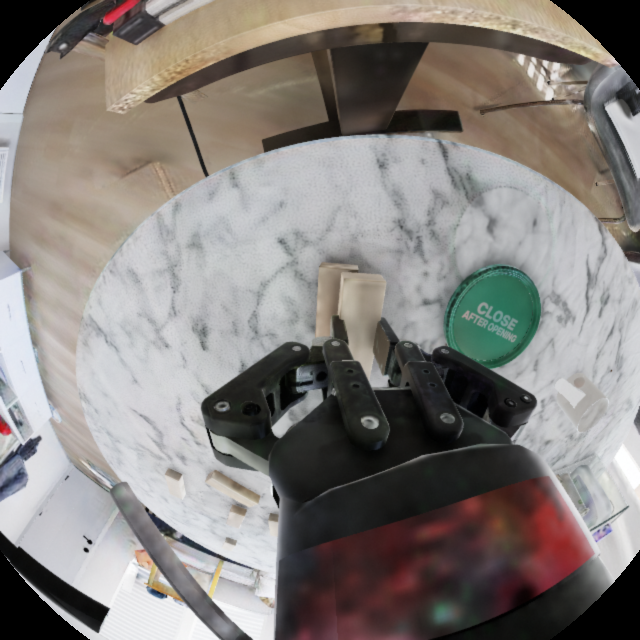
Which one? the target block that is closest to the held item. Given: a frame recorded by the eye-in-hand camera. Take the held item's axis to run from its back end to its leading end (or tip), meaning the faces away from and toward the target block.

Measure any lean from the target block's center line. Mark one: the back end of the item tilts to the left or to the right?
right

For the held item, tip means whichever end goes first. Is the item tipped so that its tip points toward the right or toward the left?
Its tip points toward the left.

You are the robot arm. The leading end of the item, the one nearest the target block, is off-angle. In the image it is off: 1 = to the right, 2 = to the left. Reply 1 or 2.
2

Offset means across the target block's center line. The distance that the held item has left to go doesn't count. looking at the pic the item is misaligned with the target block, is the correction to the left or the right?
to the left

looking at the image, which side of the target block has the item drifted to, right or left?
right

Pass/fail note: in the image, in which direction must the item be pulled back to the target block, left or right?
Left

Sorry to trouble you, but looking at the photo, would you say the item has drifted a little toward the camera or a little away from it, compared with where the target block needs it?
away

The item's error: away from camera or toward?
Away from the camera.

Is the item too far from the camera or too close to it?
Too far from the camera, by 1.3 mm.
